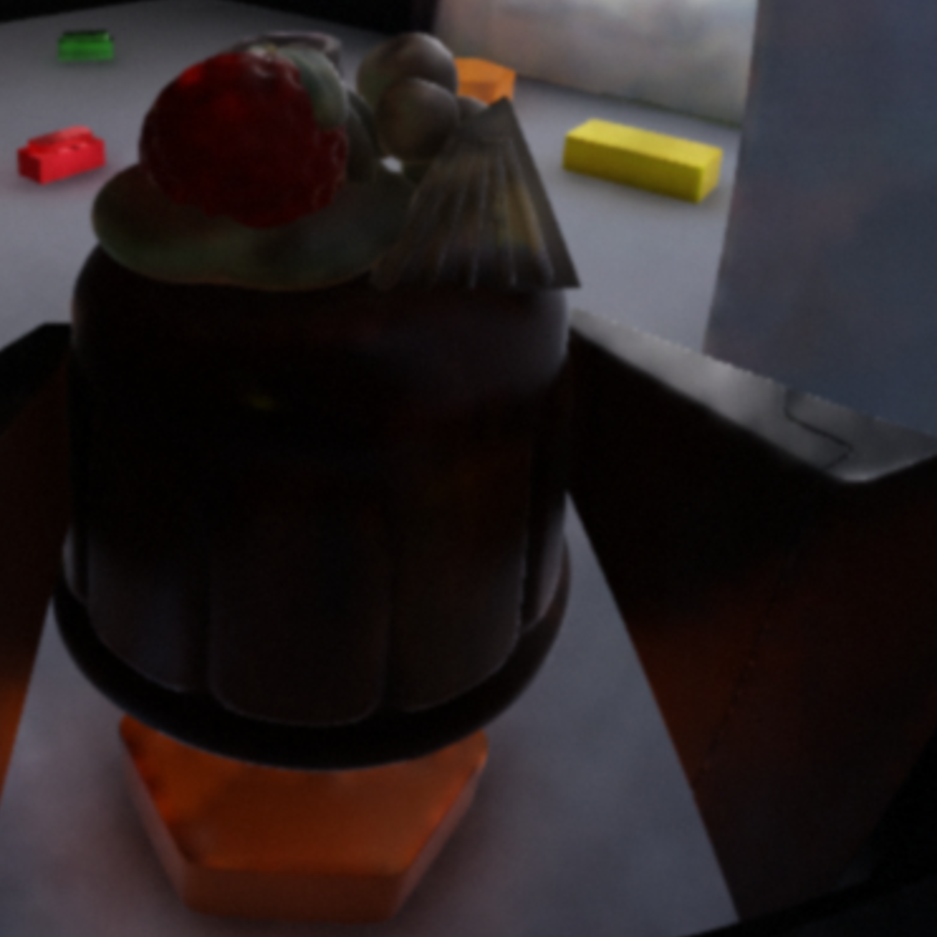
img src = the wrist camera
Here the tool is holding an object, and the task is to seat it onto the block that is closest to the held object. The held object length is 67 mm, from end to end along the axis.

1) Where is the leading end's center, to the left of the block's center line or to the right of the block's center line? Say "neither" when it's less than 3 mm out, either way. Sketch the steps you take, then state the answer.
Leading end at (315, 574), block at (304, 736)
Gap along the axis ≈ 29.3 mm
Pushed straight on, it lands at (302, 717)
Its miss has a component of 3.5 px to the left
Scale that way ≈ 7.15 px/mm
Offset = 3.5 / 7.15 = 0.5 mm
Answer: neither
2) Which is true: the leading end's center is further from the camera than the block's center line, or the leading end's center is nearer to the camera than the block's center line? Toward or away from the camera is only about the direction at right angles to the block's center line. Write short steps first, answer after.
Leading end at (315, 574), block at (304, 736)
Gap along the axis ≈ 29.3 mm
Pushed straight on, it lands at (302, 717)
Its miss has a component of 18.8 px further from the camera
Scale that way ≈ 5.32 px/mm
Offset = 18.8 / 5.32 = 3.5 mm
Answer: Further
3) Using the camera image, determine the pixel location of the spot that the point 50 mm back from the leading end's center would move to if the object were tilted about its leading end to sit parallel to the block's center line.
(337, 203)
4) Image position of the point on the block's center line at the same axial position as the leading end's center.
(317, 594)
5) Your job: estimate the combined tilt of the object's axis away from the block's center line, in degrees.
1 degree
